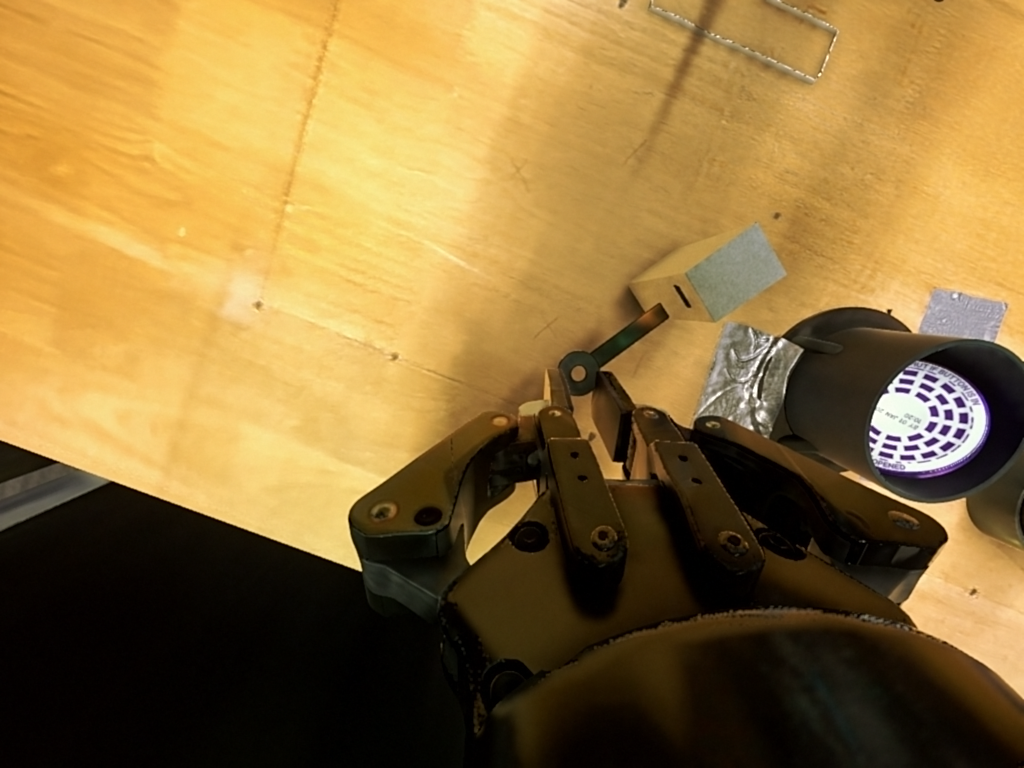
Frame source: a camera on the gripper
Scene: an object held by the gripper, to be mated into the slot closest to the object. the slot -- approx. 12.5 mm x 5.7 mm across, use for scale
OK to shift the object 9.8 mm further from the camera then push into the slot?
Not yet. Swing the object's back end 2° further from the camera, pivoting on its leading end. Then make that move, and slide it straight in.
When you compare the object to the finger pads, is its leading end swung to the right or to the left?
right
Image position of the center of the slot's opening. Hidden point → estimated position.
(682, 296)
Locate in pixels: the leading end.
(665, 309)
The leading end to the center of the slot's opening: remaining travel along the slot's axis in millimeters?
12.2 mm
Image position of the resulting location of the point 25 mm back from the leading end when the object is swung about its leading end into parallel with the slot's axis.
(615, 344)
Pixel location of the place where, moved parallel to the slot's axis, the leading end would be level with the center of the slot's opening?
(690, 292)
